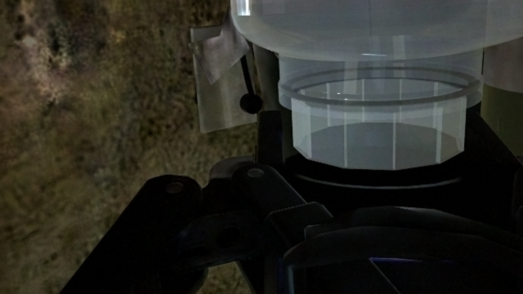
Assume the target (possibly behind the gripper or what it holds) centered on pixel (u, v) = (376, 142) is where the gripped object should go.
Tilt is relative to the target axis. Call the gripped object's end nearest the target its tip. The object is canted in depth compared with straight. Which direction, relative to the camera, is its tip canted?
Away from the camera

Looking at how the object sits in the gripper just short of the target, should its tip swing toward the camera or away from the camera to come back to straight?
Its tip should swing 7° toward the camera.

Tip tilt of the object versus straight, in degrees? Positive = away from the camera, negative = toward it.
+7°

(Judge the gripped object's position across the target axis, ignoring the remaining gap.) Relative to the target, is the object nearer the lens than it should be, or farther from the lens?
Nearer

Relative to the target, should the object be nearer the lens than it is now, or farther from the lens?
Farther

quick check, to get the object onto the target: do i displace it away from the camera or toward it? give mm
away from the camera, 4 mm
